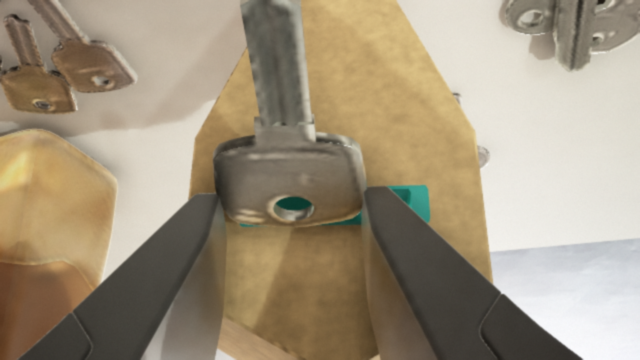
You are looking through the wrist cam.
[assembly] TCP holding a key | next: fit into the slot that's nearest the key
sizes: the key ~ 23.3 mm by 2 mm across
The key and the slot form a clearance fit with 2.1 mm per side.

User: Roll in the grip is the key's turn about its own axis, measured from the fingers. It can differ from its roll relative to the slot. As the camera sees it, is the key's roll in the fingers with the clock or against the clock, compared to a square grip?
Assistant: with the clock
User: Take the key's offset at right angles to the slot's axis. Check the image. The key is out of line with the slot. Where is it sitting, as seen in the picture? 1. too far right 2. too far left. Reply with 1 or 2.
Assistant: 2
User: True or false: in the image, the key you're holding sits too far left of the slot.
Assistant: True
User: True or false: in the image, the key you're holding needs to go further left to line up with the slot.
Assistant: False
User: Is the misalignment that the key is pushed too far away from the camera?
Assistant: No
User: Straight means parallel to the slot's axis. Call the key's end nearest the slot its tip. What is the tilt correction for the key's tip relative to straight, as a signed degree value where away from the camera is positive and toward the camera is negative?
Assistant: +9°
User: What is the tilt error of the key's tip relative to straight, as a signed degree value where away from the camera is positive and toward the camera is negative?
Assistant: -9°
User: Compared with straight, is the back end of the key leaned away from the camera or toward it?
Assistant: Away from the camera
